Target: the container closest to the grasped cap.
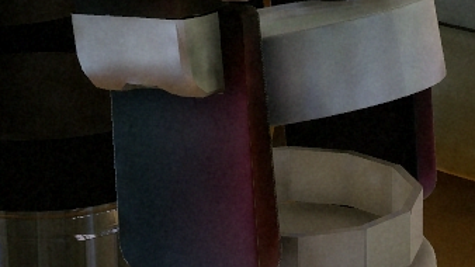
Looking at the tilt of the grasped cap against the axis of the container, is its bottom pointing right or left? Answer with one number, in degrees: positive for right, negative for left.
10.2
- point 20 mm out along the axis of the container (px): (293, 53)
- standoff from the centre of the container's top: 13.1 mm
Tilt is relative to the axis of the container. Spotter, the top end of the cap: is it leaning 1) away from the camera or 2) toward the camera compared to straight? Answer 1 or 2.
1
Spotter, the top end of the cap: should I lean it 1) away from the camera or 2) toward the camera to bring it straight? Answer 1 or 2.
2
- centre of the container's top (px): (293, 190)
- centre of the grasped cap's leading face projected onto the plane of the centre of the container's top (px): (298, 191)
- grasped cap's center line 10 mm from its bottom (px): (284, 31)
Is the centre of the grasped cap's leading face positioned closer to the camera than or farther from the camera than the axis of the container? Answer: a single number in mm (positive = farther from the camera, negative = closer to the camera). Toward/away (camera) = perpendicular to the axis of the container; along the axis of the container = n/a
-0.5
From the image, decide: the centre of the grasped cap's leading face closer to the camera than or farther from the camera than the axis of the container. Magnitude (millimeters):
closer, 0.5 mm
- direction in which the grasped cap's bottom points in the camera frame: [0.18, 0.98, 0.13]
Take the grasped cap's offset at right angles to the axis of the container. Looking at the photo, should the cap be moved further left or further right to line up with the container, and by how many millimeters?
Further left, 0.7 mm
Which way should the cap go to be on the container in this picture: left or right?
left
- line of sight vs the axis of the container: 69.4°
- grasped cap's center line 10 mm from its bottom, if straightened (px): (297, 33)
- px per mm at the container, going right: 7.2
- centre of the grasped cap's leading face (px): (298, 102)
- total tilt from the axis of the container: 15.3°
